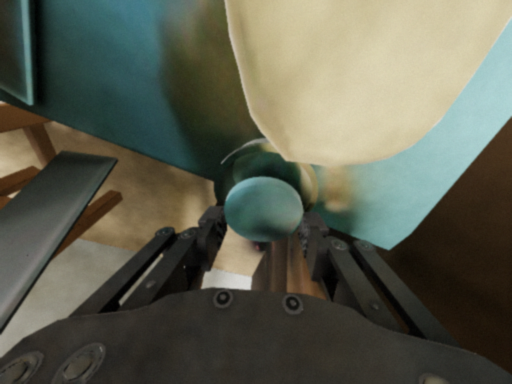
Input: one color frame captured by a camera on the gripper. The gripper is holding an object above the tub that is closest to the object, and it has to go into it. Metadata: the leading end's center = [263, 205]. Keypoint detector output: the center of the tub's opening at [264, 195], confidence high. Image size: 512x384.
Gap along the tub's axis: 17.3 mm
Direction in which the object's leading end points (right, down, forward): [0.07, -0.62, 0.78]
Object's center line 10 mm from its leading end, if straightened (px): [262, 218]
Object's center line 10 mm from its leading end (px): [262, 218]
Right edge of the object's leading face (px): [299, 208]
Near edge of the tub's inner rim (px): [267, 151]
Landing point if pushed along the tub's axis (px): [264, 189]
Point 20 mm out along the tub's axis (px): [262, 215]
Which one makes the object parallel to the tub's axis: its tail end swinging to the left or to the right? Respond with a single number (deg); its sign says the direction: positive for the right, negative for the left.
-1
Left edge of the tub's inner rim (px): [219, 191]
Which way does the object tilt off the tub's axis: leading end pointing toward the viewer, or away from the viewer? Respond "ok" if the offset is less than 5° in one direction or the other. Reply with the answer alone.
ok
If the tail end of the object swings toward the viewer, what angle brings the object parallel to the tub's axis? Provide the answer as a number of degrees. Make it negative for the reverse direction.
2
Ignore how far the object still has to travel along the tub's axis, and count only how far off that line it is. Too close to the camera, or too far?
Too close.
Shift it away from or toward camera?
Away
